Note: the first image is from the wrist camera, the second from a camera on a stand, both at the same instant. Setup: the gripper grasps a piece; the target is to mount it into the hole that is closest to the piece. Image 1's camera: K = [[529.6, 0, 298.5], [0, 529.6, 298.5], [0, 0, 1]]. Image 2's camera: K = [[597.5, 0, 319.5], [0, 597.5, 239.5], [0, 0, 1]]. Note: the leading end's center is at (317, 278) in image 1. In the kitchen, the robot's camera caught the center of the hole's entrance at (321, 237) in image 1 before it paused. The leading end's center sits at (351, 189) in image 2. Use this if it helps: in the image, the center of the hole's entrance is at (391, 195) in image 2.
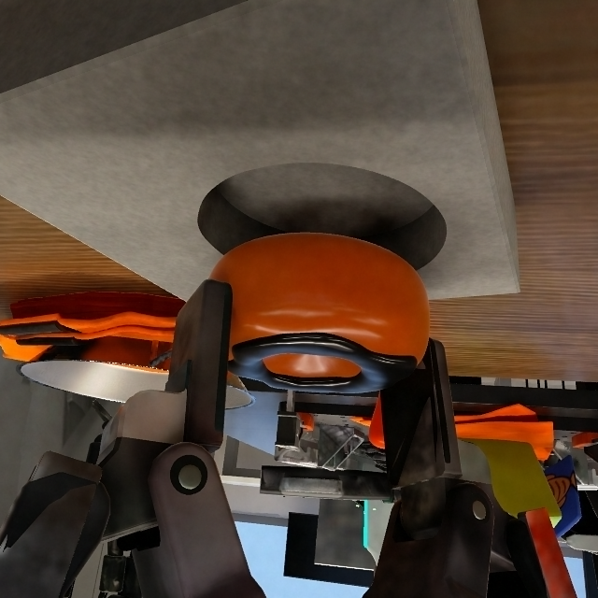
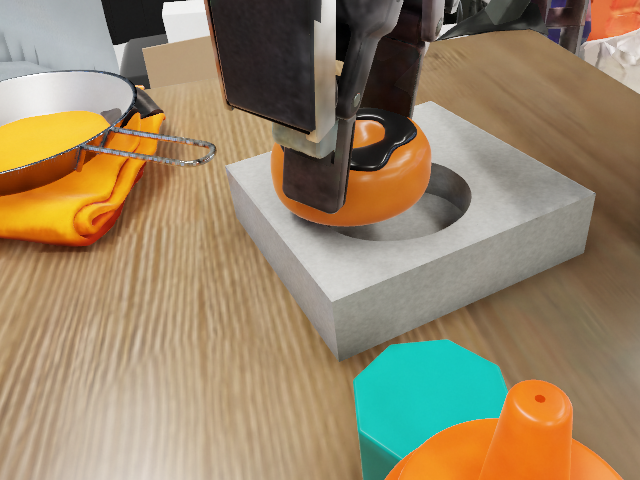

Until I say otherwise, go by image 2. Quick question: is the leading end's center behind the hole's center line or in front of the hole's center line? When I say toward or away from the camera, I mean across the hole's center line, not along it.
in front

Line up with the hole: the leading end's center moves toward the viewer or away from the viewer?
away

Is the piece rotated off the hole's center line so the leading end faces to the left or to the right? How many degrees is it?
2° left
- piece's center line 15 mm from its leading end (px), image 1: (314, 330)
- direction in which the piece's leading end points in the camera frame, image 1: [0.08, -0.92, 0.38]
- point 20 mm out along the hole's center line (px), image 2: (389, 151)
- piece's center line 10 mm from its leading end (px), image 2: (350, 168)
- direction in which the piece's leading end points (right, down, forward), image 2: [0.07, 0.80, 0.60]
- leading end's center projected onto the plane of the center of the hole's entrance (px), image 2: (352, 199)
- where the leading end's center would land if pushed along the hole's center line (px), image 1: (319, 263)
